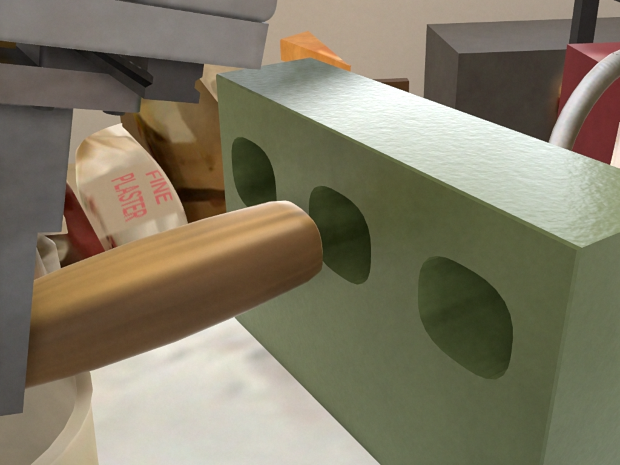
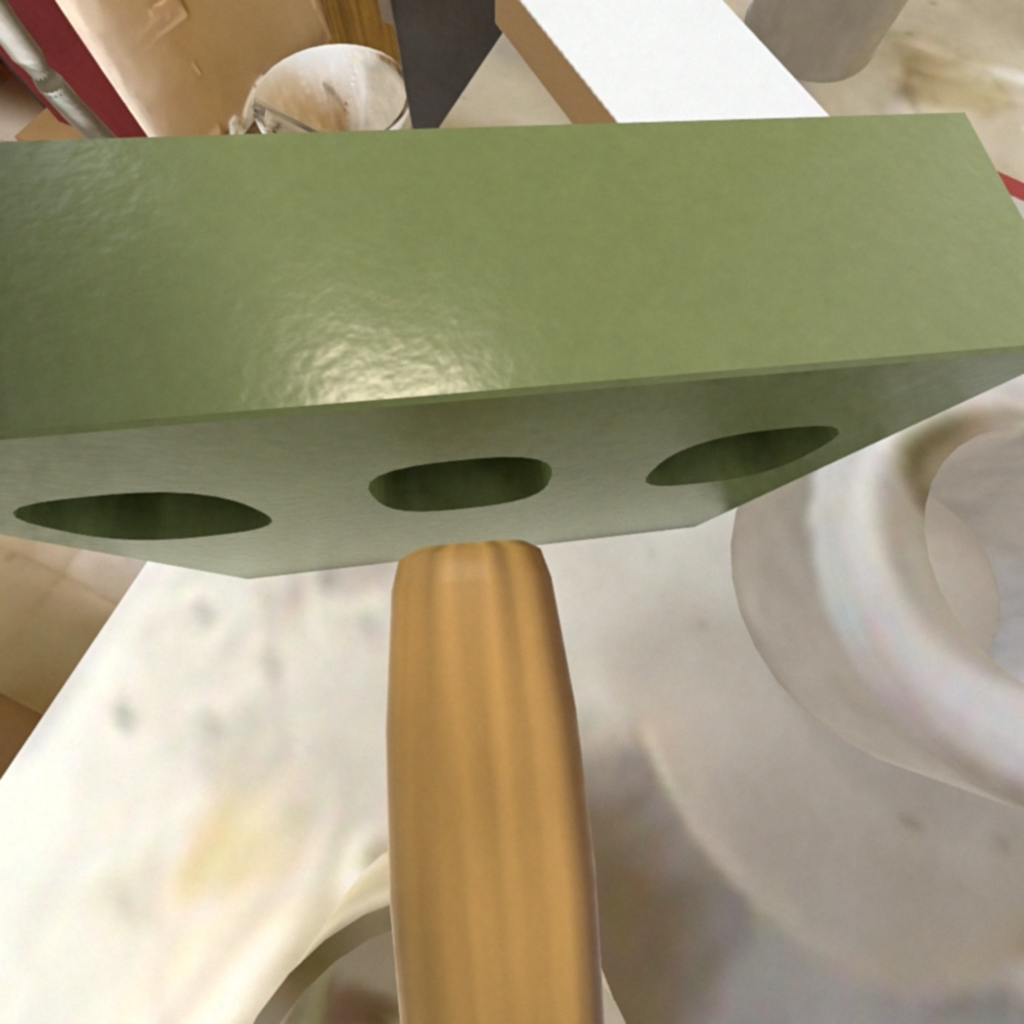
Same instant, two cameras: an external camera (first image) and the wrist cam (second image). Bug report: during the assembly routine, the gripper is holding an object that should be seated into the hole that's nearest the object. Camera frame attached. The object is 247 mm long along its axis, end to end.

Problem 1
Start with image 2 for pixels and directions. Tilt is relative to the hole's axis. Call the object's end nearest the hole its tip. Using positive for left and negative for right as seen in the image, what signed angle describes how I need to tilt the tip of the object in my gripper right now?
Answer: 2°

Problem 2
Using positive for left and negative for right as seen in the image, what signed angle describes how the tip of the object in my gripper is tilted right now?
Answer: -2°

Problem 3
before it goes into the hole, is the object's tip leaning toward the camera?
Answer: yes

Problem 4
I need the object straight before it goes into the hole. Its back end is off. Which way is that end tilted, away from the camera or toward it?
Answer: Away from the camera.

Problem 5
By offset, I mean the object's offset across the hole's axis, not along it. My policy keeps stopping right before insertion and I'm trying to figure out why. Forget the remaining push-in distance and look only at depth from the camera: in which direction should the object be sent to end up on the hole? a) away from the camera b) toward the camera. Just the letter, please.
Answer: a

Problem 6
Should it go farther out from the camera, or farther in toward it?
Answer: Farther out from the camera, 3 mm.
